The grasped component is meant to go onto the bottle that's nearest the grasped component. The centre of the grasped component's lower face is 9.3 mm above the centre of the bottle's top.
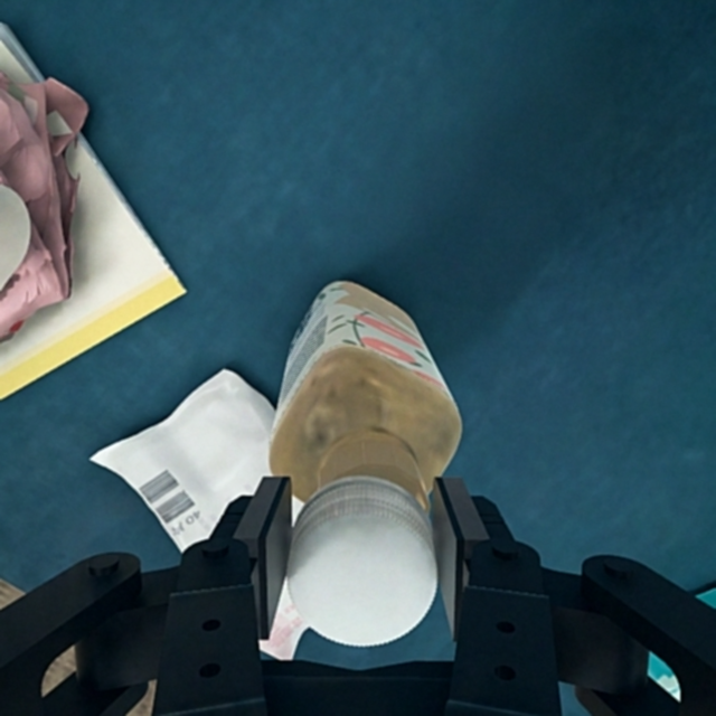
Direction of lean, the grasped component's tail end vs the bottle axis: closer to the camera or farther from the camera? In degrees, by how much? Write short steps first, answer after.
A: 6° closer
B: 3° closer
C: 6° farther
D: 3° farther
Leading end at [362, 541]
10 mm back along its center line: [362, 561]
If it were straight, that would be at [364, 565]
The difference has a component of 3.7 px closer to the camera
At about 3.37 px/mm, that's 3.7 / 3.37 = 1.1 mm
Its tail end leans asin(1.1 / 10) = 6° that way, so its leading end points farther from the camera
So: A
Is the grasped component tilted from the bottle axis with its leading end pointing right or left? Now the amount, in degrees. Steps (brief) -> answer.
Leading end at [362, 541]
10 mm back along its center line: [362, 561]
If it were straight, that would be at [364, 565]
The difference has a component of 1.8 px left
At about 3.98 px/mm, that's 1.8 / 3.98 = 0.5 mm
Its tail end leans asin(0.5 / 10) = 3° that way, so its leading end points right
So: 3° right
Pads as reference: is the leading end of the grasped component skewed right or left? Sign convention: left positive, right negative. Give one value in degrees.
0
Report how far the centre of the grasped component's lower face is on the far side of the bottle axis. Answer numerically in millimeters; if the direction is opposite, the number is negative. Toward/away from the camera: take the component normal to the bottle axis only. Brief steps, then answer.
Leading end at [362, 541], bottle at [373, 514]
Gap along the axis ≈ 9.3 mm
Pushed straight on, it lands at [360, 521]
Its miss has a component of 6.1 px farther from the camera
Scale that way ≈ 3.08 px/mm
Offset = 6.1 / 3.08 = 2.0 mm
So: +2.0
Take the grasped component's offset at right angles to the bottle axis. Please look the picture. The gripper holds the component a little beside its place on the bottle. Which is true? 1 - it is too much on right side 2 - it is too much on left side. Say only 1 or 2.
2
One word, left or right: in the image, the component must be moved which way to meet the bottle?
right
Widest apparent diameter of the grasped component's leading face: 142 px
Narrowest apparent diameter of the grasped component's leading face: 129 px
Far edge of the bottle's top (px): [378, 562]
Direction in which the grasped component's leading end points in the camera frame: [0.01, -0.20, 0.98]
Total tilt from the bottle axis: 7°
